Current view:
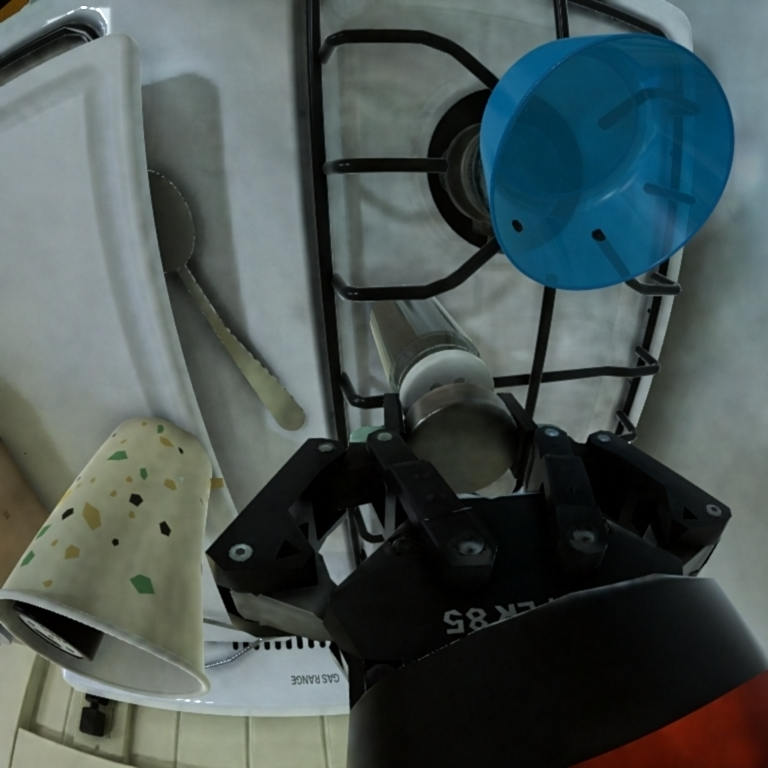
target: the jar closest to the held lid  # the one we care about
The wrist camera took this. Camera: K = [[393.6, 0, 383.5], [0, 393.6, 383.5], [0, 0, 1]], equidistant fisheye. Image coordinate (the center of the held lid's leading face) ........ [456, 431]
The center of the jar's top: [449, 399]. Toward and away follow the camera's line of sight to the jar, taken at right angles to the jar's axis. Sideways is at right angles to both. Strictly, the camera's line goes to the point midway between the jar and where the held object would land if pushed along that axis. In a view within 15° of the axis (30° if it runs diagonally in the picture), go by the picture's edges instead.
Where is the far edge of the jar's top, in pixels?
[465, 432]

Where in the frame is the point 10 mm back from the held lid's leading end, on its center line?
[461, 446]

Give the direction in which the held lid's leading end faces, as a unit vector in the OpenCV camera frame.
[-0.03, -0.46, 0.89]

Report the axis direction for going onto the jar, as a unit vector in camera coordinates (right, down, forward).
[-0.14, -0.51, 0.85]

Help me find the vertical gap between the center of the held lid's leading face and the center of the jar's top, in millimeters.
10.2

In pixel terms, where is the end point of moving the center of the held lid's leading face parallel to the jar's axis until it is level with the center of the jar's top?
[448, 416]

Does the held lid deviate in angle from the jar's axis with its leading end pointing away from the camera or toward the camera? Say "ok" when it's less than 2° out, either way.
Away

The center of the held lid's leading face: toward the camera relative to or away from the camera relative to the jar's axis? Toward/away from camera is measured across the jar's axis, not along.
Away

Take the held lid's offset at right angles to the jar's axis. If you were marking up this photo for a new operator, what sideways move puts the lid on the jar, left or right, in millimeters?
Right, 3.5 mm

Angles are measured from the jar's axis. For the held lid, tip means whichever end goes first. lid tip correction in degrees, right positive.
-4

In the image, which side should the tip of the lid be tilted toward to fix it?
Left
